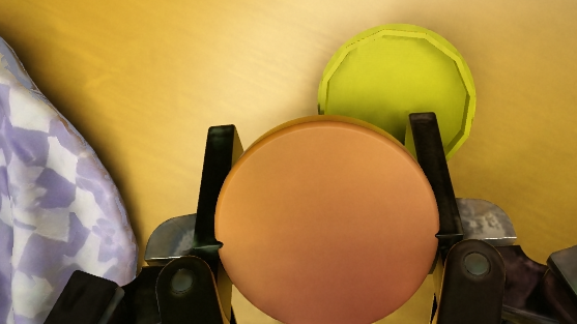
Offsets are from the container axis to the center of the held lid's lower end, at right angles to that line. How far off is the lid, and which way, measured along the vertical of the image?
21.5 mm toward the bottom
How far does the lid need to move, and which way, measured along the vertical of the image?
21.5 mm toward the top
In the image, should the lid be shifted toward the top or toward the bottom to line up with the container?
Toward the top
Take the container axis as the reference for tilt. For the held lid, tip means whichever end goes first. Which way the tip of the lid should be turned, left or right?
It should be turned to the right.
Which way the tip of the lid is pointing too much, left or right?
It points too much to the left.
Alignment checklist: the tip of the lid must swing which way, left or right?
right
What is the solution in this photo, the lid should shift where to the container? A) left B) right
B
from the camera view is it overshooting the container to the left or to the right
to the left
